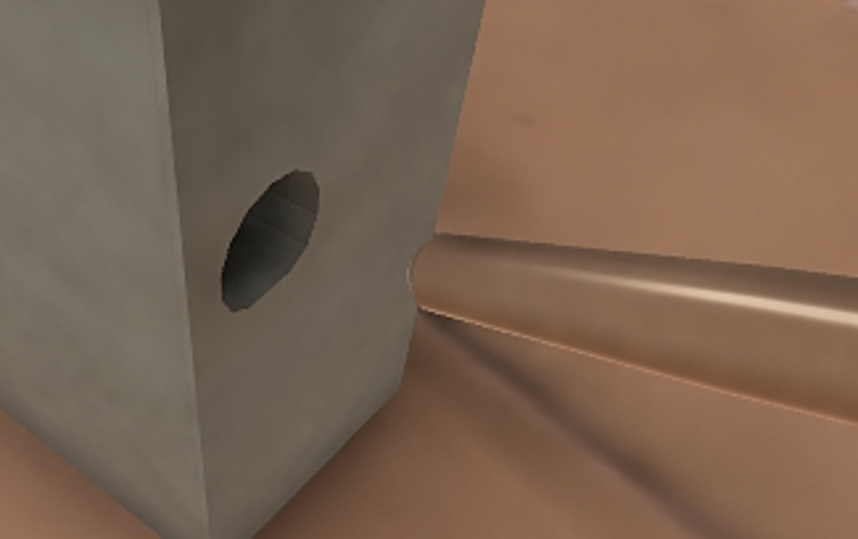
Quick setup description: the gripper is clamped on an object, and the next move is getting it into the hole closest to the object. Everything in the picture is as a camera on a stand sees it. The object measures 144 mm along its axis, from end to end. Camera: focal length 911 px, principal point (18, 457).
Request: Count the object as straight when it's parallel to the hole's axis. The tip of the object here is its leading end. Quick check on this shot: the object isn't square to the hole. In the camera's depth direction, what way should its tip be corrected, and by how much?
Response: Toward the camera, 12°
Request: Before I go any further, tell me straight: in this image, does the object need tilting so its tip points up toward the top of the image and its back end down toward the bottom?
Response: Yes
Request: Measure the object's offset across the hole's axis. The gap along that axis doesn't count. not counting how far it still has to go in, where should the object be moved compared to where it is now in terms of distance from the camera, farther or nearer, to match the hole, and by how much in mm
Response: farther, 1.5 mm
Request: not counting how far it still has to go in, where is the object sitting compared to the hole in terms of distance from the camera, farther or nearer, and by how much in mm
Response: nearer, 1.5 mm
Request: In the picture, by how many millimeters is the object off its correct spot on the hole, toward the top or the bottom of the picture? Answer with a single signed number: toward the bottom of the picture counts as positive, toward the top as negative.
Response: -3.3 mm
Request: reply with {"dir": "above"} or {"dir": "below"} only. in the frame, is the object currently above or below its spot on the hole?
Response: {"dir": "above"}
